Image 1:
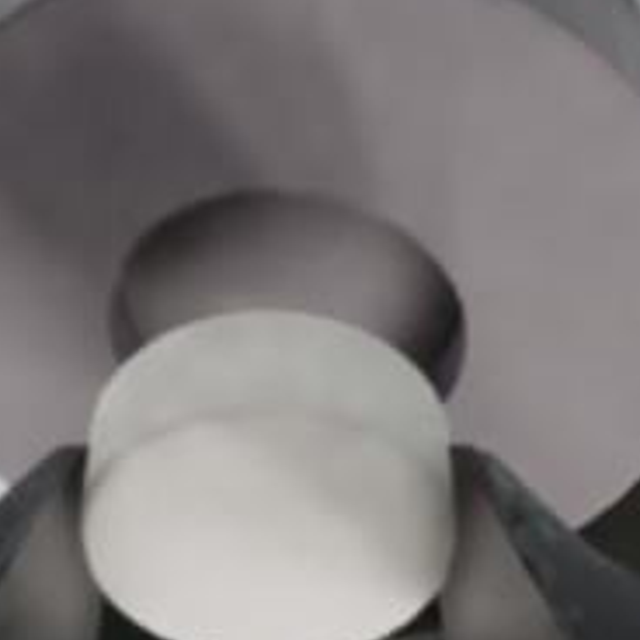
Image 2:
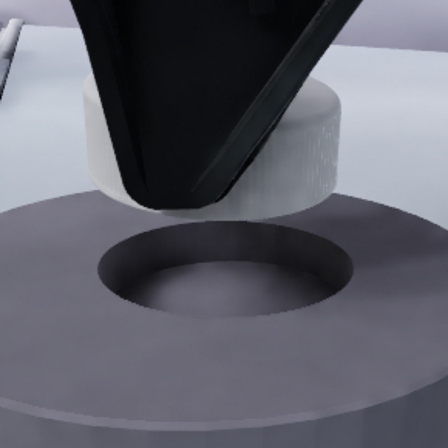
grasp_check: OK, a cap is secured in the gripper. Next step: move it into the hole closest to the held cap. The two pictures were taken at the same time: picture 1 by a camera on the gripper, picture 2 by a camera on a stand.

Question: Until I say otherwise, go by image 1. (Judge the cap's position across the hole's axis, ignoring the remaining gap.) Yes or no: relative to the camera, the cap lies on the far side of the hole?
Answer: Yes

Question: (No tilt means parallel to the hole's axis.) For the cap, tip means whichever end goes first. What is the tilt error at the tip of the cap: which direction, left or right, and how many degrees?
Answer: Left, 5°

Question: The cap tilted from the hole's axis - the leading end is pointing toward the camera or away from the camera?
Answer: Away

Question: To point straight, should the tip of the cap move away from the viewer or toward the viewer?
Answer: toward
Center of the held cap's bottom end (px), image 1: (269, 450)
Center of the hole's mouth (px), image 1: (284, 339)
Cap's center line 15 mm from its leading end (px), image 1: (267, 544)
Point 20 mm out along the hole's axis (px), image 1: (267, 449)
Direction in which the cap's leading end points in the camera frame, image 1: [0.03, -0.64, 0.77]
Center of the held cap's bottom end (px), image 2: (218, 171)
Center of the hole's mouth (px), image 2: (232, 262)
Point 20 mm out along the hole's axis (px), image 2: (231, 161)
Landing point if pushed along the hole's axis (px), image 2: (220, 261)
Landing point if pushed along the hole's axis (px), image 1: (284, 352)

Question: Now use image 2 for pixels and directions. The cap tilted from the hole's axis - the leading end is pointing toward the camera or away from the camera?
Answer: Away

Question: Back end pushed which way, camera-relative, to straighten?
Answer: Away from the camera.
